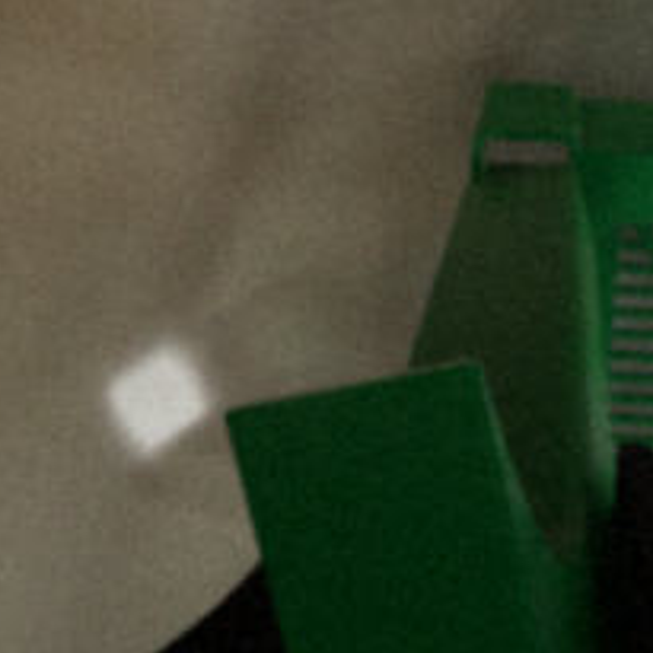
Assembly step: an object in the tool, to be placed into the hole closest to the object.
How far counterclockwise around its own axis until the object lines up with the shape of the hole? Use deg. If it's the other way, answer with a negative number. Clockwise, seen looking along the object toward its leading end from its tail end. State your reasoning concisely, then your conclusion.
Across its leading end, its midline runs from (490, 219) to (576, 202)
Matched to the hole, that would run from (489, 208) to (577, 213)
So it's rolled about 16° counterclockwise
Answer: -16
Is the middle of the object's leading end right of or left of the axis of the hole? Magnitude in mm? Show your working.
Leading end at (533, 210), hole at (523, 182)
Gap along the axis ≈ 2.0 mm
Pushed straight in, it lands at (533, 205)
Its miss has a component of 12.1 px right
Scale that way ≈ 5.58 px/mm
Offset = 12.1 / 5.58 = 2.2 mm
Answer: Right, 2.2 mm
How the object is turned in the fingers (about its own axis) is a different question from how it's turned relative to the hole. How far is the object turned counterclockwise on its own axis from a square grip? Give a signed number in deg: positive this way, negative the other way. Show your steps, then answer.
Across its leading end, its midline runs from (490, 219) to (576, 202)
Square in the fingers, that would run from (489, 208) to (577, 212)
So it's rolled about 15° counterclockwise
Answer: +15
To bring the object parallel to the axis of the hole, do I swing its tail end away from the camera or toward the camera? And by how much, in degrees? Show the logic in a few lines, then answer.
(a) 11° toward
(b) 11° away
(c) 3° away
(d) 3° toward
Leading end at (533, 210)
50 mm back along its center line: (524, 308)
If it were straight, that would be at (521, 370)
The difference has a component of 58.8 px toward the camera
At about 6.3 px/mm, that's 58.8 / 6.3 = 9.3 mm
Its tail end leans asin(9.3 / 50) = 11° that way, so its leading end points away from the camera
Answer: b
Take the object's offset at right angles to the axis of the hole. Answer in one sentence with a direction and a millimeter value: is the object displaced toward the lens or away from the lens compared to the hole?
It is displaced 4.4 mm away from the lens.
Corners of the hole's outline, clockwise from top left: (480, 138), (571, 143), (566, 226), (476, 220)
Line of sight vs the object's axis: 15°
